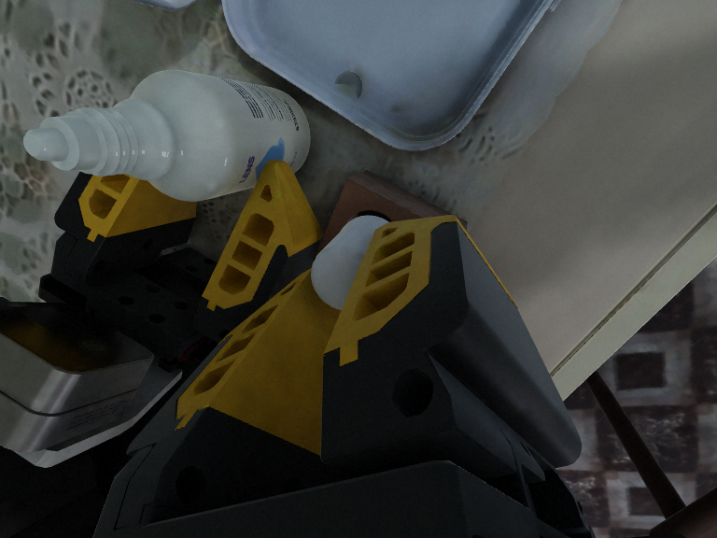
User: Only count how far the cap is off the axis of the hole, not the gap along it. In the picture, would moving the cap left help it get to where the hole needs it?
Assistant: Yes
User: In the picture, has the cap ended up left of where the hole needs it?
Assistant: No
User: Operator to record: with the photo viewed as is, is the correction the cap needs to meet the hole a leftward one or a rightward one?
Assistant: Leftward
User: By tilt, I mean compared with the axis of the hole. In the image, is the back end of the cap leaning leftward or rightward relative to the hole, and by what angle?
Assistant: Leftward, 2°
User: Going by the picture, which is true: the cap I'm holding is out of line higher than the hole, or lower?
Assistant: higher
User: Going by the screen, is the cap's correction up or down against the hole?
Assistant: The correction is down on the screen.
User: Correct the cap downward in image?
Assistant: Yes
